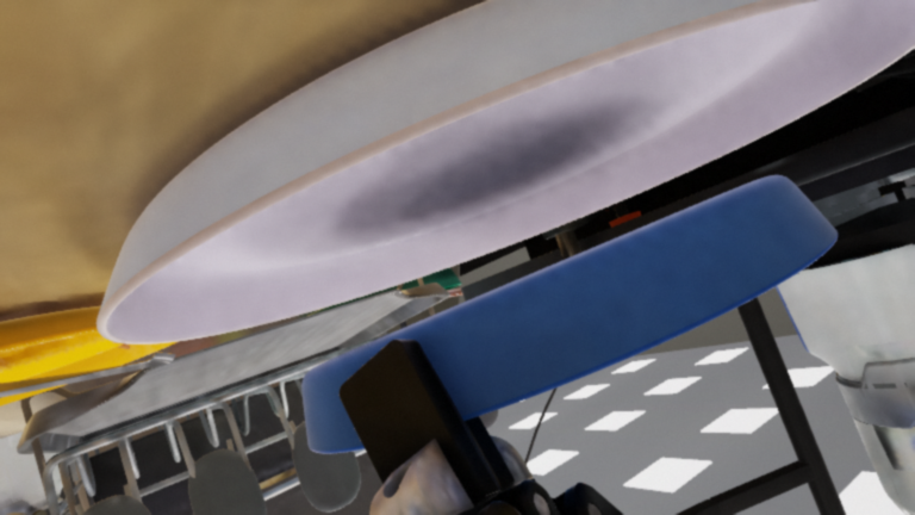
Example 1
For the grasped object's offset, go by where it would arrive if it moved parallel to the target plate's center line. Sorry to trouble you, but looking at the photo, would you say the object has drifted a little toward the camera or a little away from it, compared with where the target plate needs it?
away

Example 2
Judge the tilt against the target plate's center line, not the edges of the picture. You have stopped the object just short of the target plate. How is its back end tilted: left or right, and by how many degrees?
Right, 2.8°

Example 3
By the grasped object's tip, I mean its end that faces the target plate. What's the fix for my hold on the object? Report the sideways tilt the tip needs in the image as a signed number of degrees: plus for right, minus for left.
2.8°
